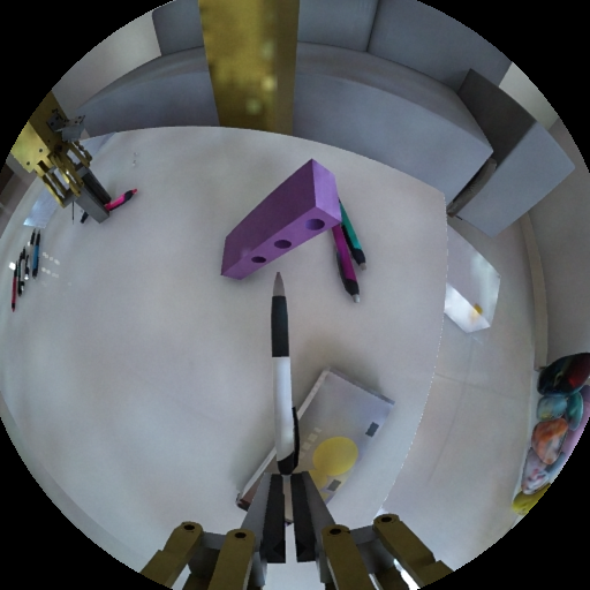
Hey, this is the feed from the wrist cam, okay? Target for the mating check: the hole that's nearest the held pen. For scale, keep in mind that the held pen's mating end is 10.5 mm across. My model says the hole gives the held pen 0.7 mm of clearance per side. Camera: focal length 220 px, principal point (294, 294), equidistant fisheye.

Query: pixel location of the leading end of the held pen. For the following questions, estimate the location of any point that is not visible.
(278, 272)

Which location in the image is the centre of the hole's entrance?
(282, 244)

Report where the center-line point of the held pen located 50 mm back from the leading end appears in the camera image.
(280, 349)

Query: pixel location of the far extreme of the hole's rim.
(282, 248)

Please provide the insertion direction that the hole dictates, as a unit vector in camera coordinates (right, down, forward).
[-0.01, -0.96, 0.29]

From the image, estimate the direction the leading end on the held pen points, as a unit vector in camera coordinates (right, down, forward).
[-0.04, -0.95, 0.30]

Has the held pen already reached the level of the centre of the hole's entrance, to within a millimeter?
No

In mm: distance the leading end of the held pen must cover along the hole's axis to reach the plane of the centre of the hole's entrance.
19 mm

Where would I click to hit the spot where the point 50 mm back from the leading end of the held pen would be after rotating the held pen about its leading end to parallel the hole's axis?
(277, 349)

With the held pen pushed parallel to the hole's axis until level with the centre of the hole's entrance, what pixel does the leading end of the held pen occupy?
(279, 247)

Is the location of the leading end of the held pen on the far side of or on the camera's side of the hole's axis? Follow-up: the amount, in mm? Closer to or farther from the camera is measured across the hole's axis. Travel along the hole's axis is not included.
Far side, 5 mm

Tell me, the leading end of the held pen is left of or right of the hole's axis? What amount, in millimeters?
Left, 2 mm

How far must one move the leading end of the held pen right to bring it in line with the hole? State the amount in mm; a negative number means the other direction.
2

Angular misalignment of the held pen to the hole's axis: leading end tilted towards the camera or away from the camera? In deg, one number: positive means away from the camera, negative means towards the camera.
0.5

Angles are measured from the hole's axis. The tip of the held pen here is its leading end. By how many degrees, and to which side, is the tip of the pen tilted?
1.9° to the left

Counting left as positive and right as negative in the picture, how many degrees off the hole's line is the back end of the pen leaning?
-1.9°
